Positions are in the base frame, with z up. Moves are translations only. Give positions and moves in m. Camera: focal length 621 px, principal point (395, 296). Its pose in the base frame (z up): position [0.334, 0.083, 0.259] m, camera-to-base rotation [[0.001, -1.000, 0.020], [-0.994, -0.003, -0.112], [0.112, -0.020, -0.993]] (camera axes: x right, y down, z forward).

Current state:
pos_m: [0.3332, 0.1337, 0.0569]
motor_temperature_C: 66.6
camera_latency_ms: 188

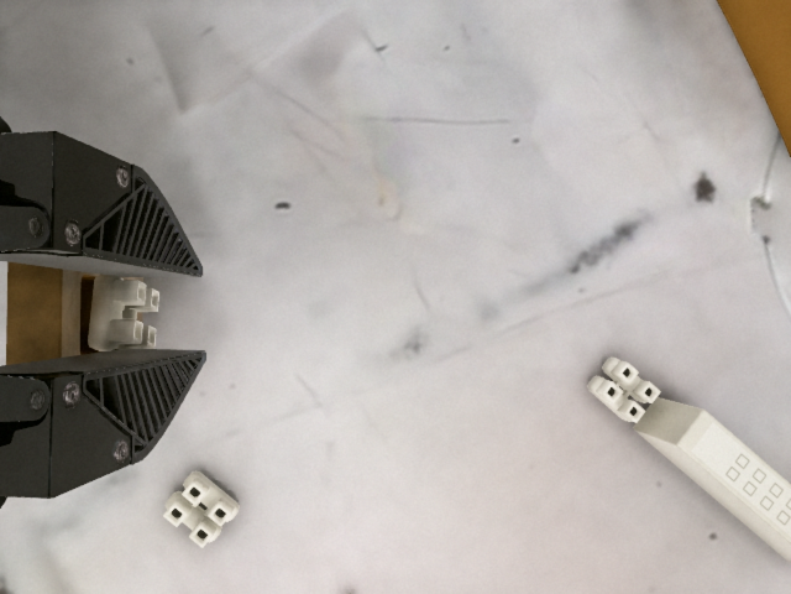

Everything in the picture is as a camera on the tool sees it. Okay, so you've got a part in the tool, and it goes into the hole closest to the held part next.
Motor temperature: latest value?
66.6 C

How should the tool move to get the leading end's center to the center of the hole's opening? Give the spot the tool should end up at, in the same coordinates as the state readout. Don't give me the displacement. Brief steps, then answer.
Now at [0.3332, 0.1337, 0.0569]
Move by [-0.0002, 0.0038, -0.0031]
x: 0.3332 - 0.0002 = 0.3330
y: 0.1337 + 0.0038 = 0.1375
z: 0.0569 - 0.0031 = 0.0538
=> [0.3330, 0.1375, 0.0538]
